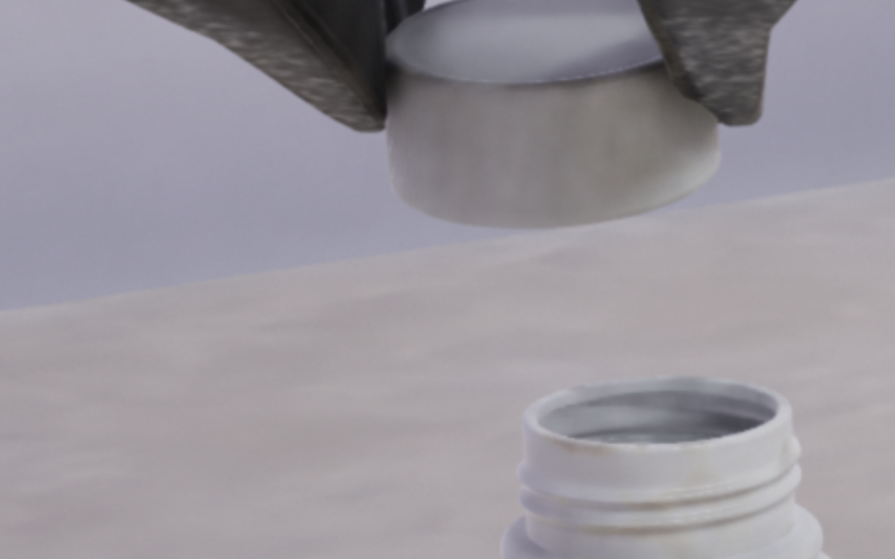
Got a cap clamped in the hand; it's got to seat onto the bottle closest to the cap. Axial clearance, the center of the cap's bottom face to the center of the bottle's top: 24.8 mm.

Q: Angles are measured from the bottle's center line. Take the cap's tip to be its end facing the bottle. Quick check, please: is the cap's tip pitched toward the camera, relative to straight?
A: No
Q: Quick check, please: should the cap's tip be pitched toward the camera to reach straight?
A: Yes
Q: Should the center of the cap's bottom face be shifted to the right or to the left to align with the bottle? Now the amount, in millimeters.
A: 8.2 mm right
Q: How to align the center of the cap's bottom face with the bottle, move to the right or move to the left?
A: Right
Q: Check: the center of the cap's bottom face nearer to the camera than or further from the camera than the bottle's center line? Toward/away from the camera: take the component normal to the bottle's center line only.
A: Nearer
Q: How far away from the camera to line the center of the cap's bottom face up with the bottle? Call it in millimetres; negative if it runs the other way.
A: 10.6
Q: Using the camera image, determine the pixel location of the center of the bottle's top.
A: (656,410)
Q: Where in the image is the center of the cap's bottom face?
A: (555,171)
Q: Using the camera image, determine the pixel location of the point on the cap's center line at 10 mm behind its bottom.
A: (546,61)
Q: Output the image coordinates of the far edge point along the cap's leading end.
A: (553,117)
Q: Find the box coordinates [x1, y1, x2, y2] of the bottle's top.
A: [521, 374, 790, 447]
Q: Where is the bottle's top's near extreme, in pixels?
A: (659,447)
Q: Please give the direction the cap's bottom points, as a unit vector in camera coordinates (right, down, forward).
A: [0.07, 0.93, 0.36]
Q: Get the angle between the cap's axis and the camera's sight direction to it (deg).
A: 70.4
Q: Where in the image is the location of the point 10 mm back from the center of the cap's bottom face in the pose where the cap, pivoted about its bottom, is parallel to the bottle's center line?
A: (550,58)
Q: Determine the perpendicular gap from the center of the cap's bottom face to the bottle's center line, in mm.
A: 13.4
